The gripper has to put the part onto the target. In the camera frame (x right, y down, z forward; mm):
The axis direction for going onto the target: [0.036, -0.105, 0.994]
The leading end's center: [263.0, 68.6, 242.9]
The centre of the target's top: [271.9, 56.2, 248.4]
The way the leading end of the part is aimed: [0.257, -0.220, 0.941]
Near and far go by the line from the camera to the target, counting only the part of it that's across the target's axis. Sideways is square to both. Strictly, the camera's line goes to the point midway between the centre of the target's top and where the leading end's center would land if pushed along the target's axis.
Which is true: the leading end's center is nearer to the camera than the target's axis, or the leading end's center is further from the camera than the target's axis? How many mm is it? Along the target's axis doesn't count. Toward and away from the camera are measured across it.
4.4 mm nearer

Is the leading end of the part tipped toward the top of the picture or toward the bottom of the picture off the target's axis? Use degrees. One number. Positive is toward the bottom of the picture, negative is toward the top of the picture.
-10.7

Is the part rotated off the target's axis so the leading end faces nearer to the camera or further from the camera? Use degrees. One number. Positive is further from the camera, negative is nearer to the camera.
+10.1

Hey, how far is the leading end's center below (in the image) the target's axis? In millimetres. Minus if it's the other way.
+13.8
